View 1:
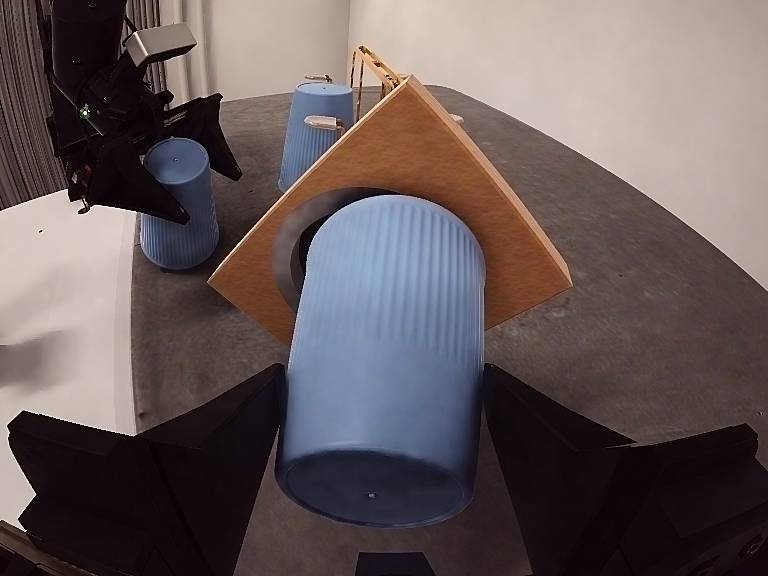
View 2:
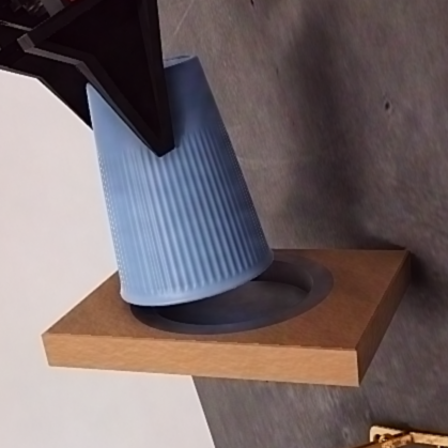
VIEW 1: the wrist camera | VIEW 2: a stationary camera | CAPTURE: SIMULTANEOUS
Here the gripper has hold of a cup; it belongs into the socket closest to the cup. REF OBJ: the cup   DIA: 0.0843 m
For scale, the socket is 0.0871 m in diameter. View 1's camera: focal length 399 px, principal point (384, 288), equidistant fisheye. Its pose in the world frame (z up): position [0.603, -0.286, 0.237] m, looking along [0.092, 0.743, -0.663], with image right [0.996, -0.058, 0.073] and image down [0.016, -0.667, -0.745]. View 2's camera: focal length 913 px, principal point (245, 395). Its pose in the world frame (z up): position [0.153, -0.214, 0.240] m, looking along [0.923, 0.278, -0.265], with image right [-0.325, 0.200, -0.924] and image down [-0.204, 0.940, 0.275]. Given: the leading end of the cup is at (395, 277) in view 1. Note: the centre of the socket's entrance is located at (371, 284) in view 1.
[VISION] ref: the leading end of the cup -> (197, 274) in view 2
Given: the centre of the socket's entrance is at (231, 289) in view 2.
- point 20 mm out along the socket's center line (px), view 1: (362, 311)
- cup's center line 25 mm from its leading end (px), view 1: (391, 311)
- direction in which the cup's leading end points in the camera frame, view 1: [0.08, -0.59, 0.80]
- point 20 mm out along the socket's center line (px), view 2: (226, 254)
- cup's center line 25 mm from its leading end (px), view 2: (185, 230)
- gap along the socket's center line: 8.1 mm
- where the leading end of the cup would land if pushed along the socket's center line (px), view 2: (199, 288)
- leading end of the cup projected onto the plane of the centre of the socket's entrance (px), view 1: (397, 266)
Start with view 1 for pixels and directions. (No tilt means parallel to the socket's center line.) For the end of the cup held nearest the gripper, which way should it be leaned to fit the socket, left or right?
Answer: left
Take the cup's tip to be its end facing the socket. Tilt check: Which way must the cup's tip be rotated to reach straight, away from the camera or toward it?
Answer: The tip must be rotated 5° toward the camera.
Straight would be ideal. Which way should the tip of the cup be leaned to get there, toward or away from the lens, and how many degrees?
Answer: Toward the lens, 5°
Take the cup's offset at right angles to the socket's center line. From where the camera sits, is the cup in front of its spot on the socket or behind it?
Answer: in front
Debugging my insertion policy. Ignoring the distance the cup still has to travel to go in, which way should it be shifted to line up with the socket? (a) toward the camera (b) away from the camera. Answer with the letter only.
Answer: b
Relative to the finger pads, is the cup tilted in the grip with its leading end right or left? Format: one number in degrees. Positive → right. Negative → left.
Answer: 5
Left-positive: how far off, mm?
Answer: -10.5 mm
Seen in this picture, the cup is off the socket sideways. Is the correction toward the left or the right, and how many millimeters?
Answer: Toward the left, 10.5 mm
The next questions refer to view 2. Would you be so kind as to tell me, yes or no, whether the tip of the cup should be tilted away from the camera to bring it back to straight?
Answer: Yes
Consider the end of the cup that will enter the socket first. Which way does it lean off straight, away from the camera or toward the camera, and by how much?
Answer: Toward the camera, 3°
